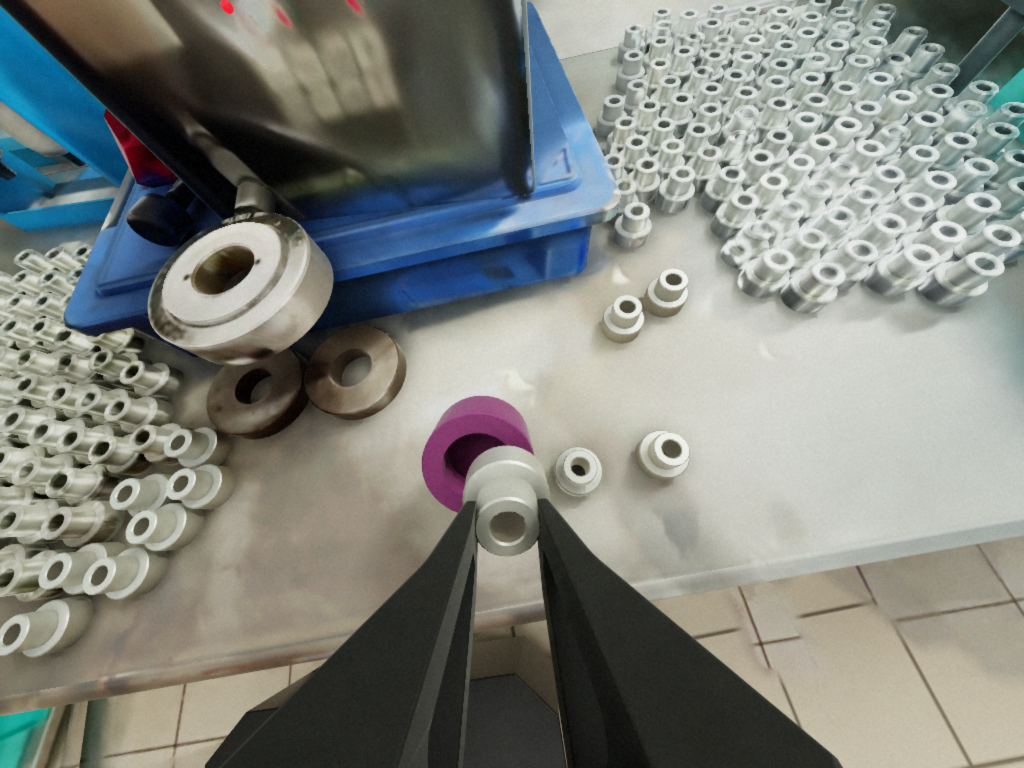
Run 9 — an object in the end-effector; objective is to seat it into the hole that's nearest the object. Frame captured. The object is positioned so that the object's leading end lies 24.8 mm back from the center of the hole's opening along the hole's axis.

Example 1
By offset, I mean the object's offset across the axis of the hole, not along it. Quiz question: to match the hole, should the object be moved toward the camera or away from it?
Away from it
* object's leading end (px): (506, 482)
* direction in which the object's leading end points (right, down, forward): [-0.04, -0.22, 0.97]
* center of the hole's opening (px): (478, 467)
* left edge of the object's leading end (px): (465, 480)
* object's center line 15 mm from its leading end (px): (506, 506)
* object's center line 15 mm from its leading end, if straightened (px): (506, 506)
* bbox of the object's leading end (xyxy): [466, 445, 545, 518]
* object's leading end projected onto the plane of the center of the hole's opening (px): (505, 453)
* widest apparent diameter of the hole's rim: 72 px
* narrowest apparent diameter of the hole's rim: 66 px

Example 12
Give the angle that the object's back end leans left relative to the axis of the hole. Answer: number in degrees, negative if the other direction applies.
-0.6
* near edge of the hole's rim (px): (480, 433)
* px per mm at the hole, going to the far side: 2.1
